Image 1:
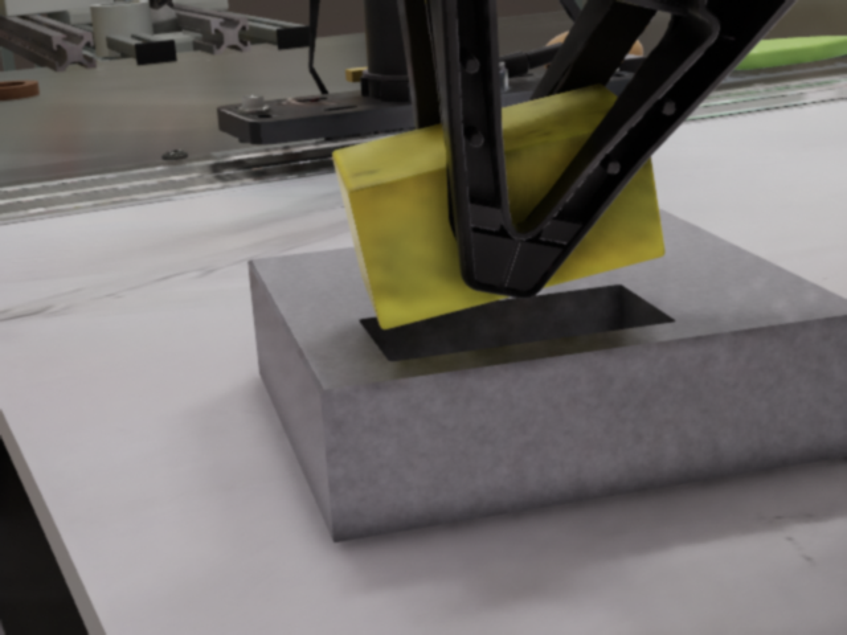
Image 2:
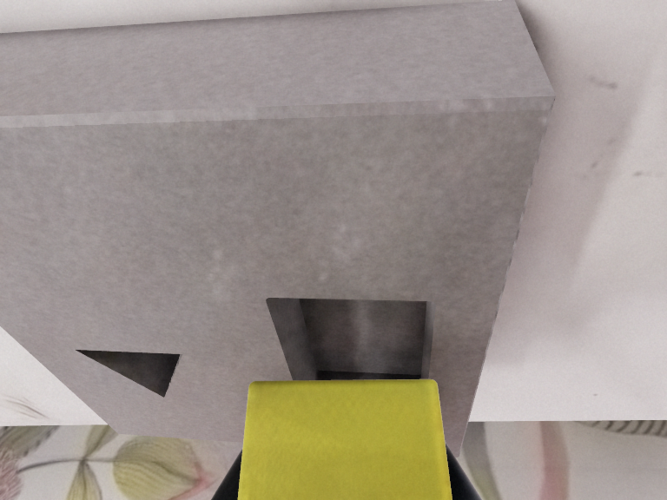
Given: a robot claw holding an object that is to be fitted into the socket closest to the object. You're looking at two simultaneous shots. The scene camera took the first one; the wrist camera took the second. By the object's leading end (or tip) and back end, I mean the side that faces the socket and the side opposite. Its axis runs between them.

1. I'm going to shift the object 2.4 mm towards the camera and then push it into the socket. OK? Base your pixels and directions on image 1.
Not yet. Tilt the object's back end 8° right and 8° away from the camera, pivoting on its leading end. Roll it 5° counterclockwise, as seen from its back end. Then make that move, and slide it straight in.

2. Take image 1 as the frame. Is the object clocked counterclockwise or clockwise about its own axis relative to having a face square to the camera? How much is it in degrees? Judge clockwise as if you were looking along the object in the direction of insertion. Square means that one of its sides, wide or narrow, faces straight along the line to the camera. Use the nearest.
Counterclockwise, 9°
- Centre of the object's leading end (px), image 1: [508, 268]
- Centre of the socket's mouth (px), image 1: [513, 320]
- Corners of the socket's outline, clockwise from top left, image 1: [357, 319], [620, 284], [677, 321], [389, 362]
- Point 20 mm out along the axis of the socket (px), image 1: [508, 224]
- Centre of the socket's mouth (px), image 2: [358, 379]
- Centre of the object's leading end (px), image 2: [343, 423]
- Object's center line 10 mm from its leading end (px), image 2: [344, 476]
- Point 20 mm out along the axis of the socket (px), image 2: [351, 473]
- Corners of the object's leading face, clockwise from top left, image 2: [248, 378], [438, 377], [400, 450], [286, 450]
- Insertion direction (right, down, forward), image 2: [0.10, -0.73, 0.67]
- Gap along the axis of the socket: 10.3 mm
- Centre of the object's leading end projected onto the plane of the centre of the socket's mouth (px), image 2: [347, 377]
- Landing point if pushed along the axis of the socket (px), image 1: [511, 317]

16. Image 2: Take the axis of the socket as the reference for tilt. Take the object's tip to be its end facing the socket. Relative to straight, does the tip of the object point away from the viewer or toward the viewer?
toward

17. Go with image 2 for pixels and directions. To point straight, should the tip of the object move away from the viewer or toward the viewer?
away
